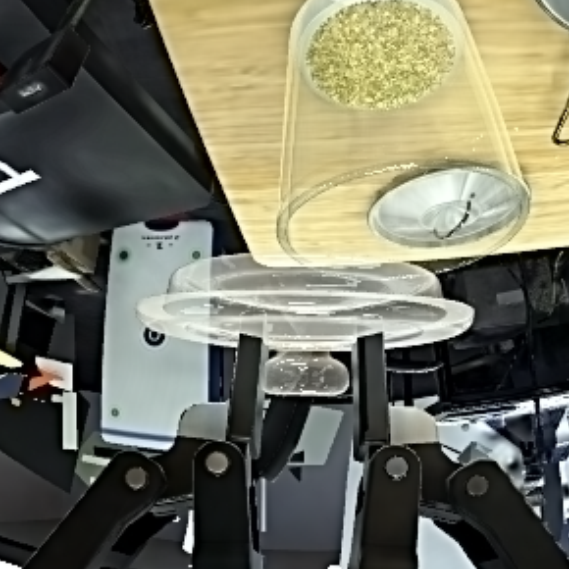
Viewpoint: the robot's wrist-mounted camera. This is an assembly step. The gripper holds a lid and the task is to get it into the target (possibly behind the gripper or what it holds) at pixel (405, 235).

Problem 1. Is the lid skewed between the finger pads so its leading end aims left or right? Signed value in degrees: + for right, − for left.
0
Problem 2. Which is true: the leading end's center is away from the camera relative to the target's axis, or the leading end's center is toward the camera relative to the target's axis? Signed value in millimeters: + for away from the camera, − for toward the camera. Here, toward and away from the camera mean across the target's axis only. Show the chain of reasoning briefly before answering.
Leading end at [305, 286], target at [405, 235]
Gap along the axis ≈ 22.6 mm
Pushed straight in, it lands at [304, 216]
Its miss has a component of 25.5 px toward the camera
Scale that way ≈ 1.4 px/mm
Offset = 25.5 / 1.4 = 18.2 mm
So: -18.2
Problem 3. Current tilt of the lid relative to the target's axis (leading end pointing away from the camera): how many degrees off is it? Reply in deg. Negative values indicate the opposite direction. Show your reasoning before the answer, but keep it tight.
If it were straight, the lid would be seen about 70° from end-on
It's seen about 78° from end-on
Its rear end leans 78 - 70 = 8° away from the camera, so its leading end points toward the camera
So: -8
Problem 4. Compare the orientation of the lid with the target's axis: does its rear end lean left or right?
Left
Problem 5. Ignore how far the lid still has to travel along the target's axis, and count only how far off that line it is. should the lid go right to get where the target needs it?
yes
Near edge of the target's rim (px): [413, 169]
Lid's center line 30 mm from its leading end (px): [303, 391]
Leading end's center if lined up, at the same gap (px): [412, 298]
